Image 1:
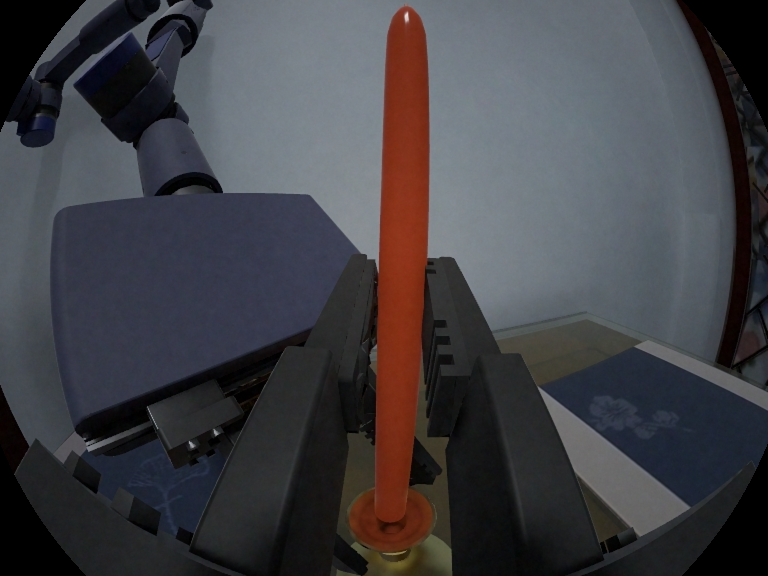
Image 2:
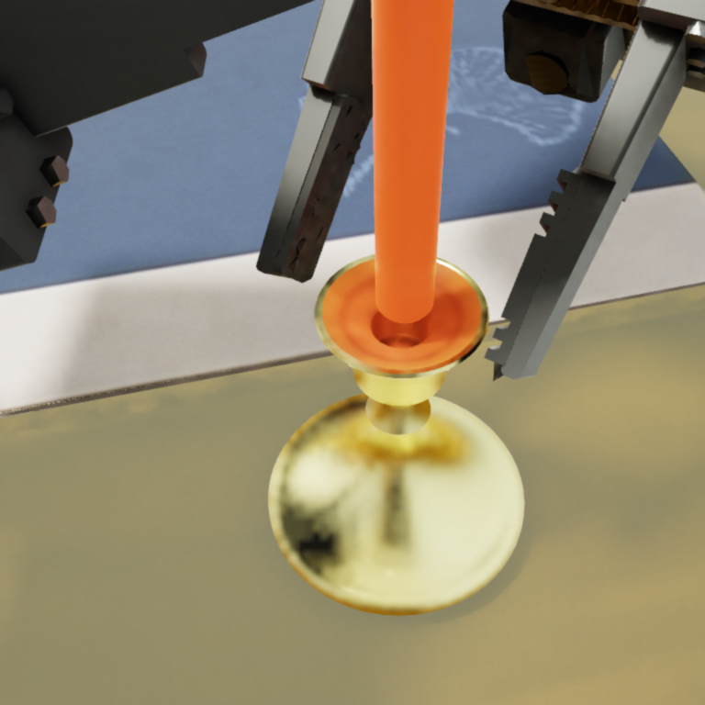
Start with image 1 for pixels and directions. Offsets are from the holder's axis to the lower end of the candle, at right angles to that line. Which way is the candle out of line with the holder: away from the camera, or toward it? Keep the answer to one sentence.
It is out of line away from the camera.
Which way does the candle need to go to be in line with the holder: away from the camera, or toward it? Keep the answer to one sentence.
It needs to go toward the camera.
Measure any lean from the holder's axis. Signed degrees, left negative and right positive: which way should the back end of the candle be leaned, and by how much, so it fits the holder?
-5°
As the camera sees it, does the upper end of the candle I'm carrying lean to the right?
Yes
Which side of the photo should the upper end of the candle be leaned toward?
The left.
